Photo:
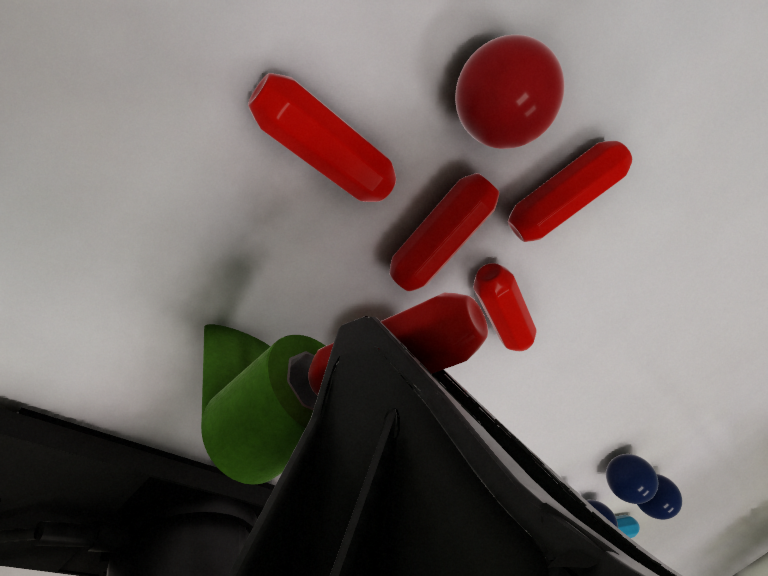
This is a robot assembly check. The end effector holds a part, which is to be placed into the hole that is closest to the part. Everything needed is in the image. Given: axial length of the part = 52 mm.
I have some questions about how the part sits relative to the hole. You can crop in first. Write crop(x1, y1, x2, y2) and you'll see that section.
crop(240, 170, 530, 460)
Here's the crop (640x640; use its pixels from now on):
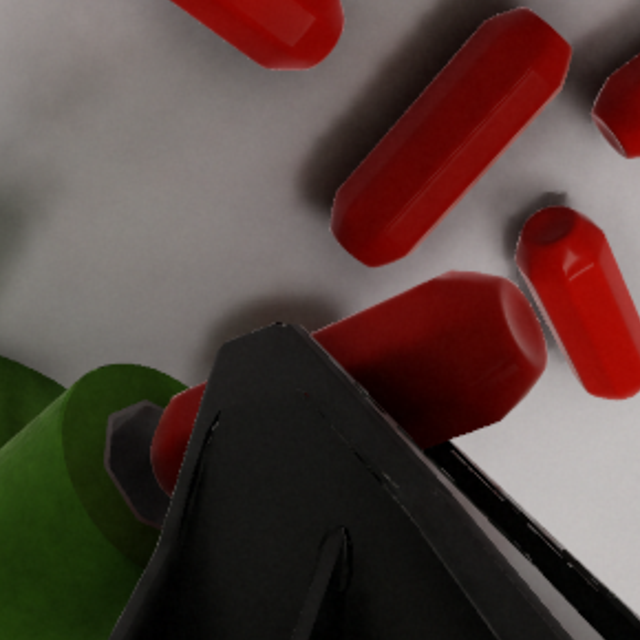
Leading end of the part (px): (179, 464)
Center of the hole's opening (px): (166, 467)
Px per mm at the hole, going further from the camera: 5.0
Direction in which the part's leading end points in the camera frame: [-0.79, 0.39, 0.48]
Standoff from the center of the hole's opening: 2.0 mm
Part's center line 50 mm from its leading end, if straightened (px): (461, 248)
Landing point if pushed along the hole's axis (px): (170, 471)
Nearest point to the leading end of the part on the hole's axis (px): (175, 460)
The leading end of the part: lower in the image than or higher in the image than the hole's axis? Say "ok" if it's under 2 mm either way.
ok
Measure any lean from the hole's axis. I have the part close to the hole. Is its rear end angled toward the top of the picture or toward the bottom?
Bottom
